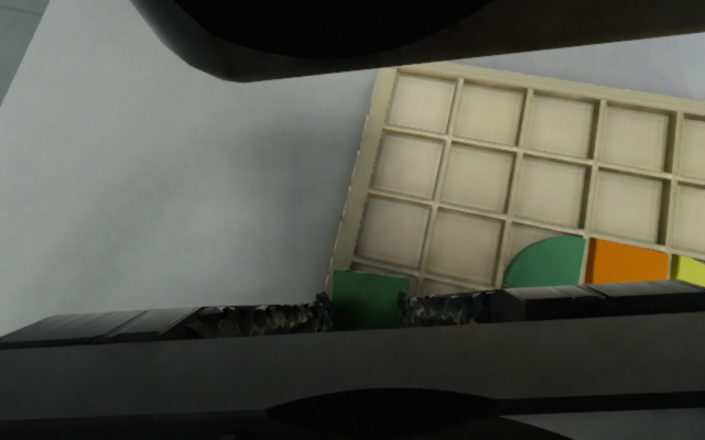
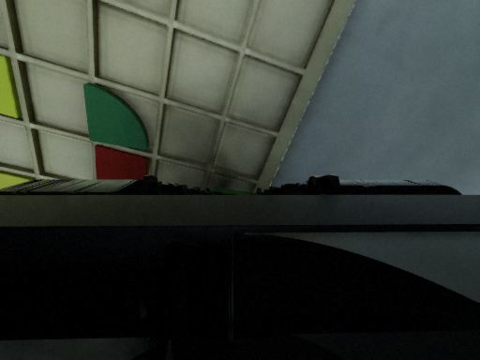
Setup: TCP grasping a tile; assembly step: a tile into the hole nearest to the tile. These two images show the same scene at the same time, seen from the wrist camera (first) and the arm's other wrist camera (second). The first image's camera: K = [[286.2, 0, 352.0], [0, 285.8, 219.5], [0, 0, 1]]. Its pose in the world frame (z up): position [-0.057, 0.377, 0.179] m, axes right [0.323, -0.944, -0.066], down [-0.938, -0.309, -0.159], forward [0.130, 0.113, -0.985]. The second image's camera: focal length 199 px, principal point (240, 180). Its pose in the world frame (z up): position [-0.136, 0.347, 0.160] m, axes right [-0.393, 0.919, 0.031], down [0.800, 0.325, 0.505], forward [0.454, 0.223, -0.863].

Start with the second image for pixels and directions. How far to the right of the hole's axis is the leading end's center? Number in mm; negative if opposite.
3.6
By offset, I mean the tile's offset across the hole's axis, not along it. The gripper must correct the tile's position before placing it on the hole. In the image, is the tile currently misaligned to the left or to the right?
To the right
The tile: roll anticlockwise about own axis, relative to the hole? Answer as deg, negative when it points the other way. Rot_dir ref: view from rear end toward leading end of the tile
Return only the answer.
6
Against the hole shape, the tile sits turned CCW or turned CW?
CCW
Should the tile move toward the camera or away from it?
away
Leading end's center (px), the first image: (367, 309)
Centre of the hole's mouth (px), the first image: (376, 301)
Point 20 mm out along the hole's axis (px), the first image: (377, 309)
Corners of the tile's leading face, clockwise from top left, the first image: (335, 268), (407, 277), (400, 353), (326, 342)
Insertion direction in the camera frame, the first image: [0.07, 0.16, 0.99]
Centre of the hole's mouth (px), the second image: (227, 197)
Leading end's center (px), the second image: (233, 209)
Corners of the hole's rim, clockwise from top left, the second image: (210, 172), (256, 184), (242, 219), (200, 209)
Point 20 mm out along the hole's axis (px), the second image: (226, 219)
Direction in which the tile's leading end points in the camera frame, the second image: [-0.03, -0.50, 0.87]
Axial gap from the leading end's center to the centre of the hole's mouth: 13.1 mm
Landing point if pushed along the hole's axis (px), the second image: (233, 196)
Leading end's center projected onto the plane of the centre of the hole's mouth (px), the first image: (367, 304)
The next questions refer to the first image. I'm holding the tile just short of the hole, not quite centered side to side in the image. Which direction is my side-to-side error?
Leftward.
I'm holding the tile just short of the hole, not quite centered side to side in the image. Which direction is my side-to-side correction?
Rightward.
